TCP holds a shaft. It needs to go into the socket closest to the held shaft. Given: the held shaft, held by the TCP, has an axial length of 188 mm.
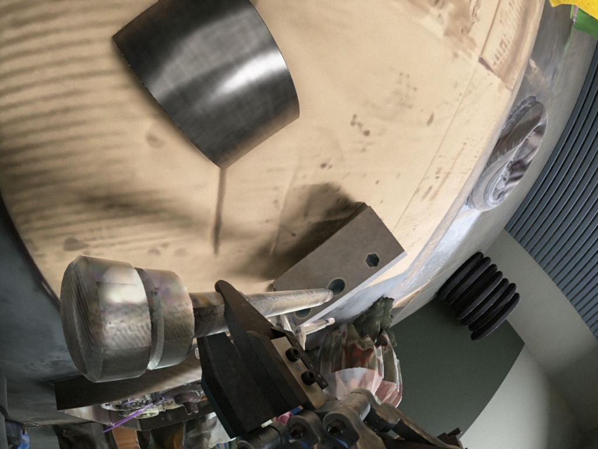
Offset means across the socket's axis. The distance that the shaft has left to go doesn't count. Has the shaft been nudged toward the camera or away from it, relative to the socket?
Away from it

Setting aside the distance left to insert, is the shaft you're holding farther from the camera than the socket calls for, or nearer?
Farther

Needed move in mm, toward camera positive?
4.7 mm

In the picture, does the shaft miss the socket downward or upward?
It misses downward in the picture.

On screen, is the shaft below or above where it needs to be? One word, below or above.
below
